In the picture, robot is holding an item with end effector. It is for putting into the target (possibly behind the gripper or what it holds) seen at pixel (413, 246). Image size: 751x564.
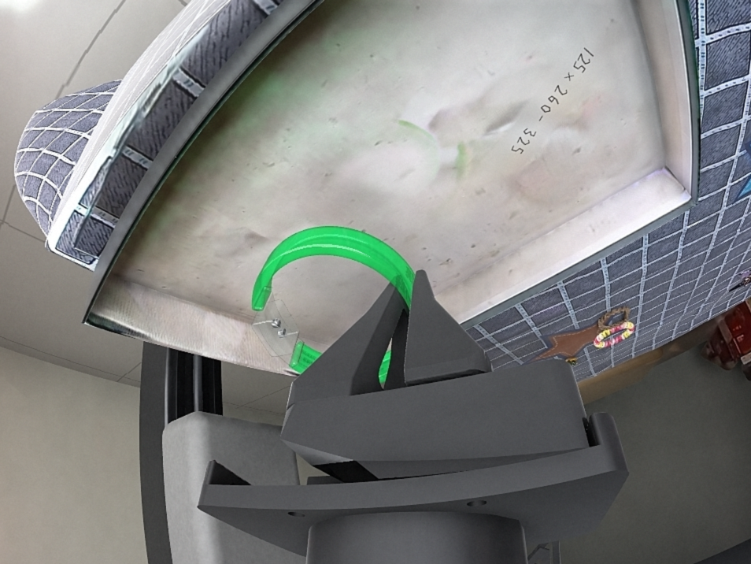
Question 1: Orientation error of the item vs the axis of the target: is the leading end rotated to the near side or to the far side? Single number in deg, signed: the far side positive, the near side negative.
24

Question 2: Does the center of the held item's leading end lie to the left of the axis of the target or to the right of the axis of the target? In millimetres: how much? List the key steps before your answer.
Leading end at (341, 304), target at (413, 246)
Gap along the axis ≈ 17.5 mm
Pushed straight in, it lands at (336, 271)
Its miss has a component of 80.3 px left
Scale that way ≈ 2.21 px/mm
Offset = 80.3 / 2.21 = 36.3 mm
=> Left, 36.3 mm

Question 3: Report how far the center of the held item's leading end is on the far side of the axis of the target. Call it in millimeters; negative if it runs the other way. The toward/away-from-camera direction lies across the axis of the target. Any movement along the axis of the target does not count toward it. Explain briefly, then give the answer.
Leading end at (341, 304), target at (413, 246)
Gap along the axis ≈ 17.5 mm
Pushed straight in, it lands at (336, 271)
Its miss has a component of 9.1 px to the far side
Scale that way ≈ 1.28 px/mm
Offset = 9.1 / 1.28 = 7.1 mm
=> 7.1

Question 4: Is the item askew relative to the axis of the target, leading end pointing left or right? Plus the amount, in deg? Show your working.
Leading end at (341, 304)
10 mm back along its center line: (338, 319)
If it were straight, that would be at (344, 324)
The difference has a component of 4.5 px left
At about 2.34 px/mm, that's 4.5 / 2.34 = 1.9 mm
Its tail end leans asin(1.9 / 10) = 11° that way, so its leading end points right
=> Right, 11 degrees
